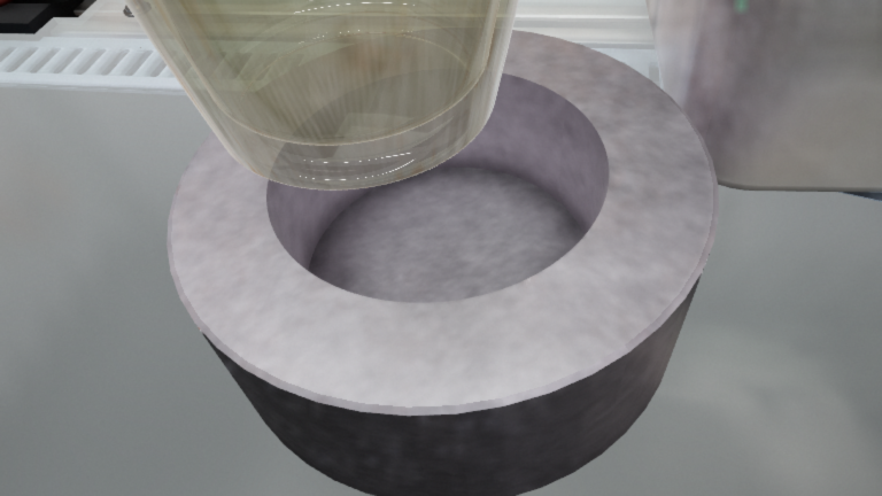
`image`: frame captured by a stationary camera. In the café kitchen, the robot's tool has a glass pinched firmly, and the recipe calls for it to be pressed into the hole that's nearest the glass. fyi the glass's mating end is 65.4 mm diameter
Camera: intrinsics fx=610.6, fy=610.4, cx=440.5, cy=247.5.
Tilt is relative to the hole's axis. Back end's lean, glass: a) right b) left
a
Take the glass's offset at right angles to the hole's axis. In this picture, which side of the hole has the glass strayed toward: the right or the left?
It has strayed toward the left.
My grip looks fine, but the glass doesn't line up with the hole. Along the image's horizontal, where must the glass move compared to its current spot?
To the right of it.
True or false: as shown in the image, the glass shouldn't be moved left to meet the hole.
True
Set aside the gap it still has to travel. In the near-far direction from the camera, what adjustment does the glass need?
Move it nearer the camera.
